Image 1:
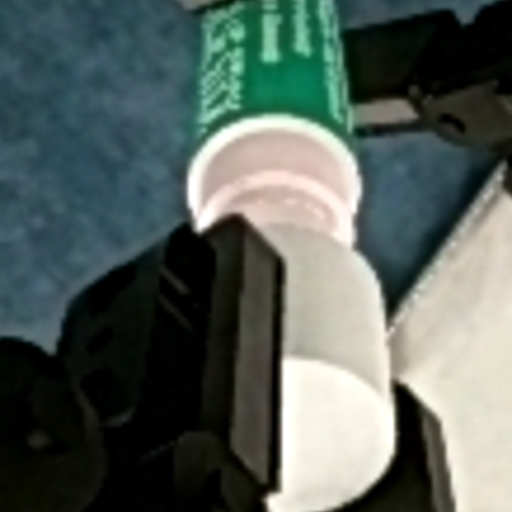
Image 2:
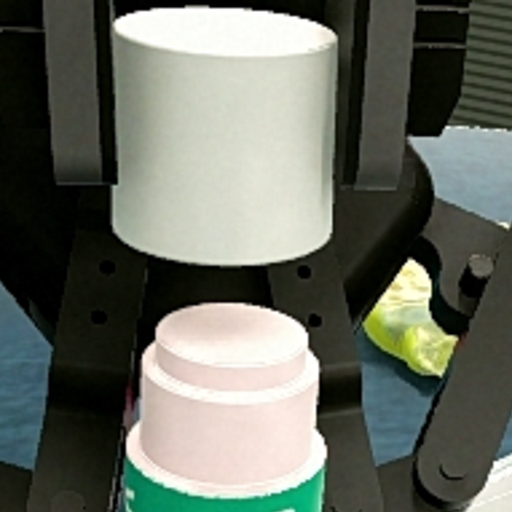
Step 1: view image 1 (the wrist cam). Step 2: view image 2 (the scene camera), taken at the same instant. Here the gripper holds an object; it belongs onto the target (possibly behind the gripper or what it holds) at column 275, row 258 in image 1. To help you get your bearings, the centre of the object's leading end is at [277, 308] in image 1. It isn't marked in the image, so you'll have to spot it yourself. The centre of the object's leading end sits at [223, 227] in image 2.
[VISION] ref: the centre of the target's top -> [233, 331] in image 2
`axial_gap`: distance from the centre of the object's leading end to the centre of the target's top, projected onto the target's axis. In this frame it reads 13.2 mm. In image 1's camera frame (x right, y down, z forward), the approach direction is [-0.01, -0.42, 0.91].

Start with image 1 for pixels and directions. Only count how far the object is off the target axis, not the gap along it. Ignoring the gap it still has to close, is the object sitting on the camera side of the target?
Yes

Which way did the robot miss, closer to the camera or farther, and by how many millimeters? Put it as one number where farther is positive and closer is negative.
-2.1 mm

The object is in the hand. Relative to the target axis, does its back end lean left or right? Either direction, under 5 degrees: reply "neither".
neither

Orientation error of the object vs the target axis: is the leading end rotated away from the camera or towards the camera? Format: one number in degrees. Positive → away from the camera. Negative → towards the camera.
1
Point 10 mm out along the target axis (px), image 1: [276, 305]
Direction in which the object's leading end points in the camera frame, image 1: [0.00, -0.40, 0.92]
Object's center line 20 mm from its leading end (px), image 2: [225, 62]
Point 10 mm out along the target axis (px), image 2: [236, 256]
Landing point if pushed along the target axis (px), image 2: [219, 326]
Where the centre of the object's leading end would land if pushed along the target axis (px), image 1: [276, 246]
